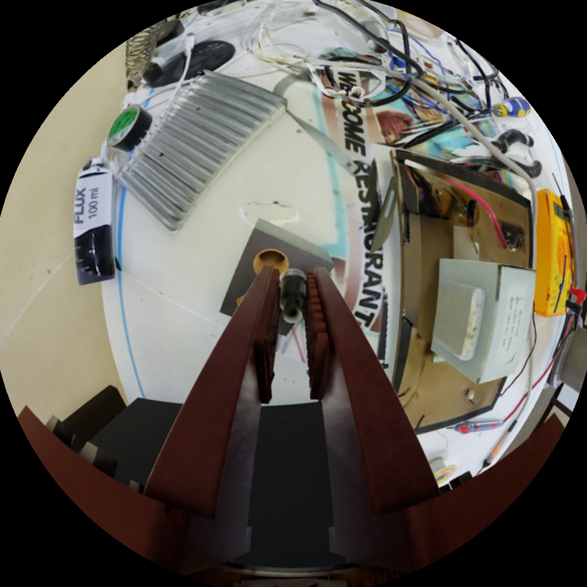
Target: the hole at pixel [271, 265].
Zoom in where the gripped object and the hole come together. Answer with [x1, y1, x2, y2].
[240, 210, 370, 340]
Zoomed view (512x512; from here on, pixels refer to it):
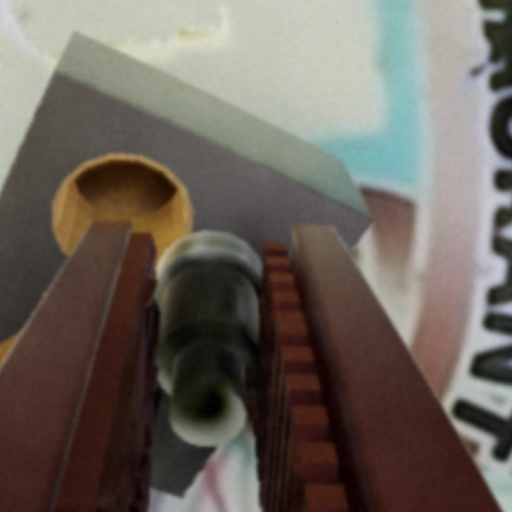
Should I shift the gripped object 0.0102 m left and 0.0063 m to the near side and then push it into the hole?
Not yet. Swing the gripped object's rear end 4° right and 3° to the far side, pivoting on its leading end. Then make that move, and push it straight in.
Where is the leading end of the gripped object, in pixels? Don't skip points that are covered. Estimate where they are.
(210, 277)
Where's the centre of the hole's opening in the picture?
(122, 219)
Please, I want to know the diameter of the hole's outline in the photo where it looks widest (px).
130 px
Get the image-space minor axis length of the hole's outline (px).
116 px
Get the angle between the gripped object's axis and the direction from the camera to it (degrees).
26°
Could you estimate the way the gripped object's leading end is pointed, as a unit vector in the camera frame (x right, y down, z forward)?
[0.01, -0.49, 0.87]
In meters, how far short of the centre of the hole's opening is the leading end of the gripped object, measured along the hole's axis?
0.0026 m
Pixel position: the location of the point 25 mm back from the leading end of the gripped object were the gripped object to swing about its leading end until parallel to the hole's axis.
(224, 409)
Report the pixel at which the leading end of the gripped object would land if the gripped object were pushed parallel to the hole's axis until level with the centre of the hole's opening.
(209, 266)
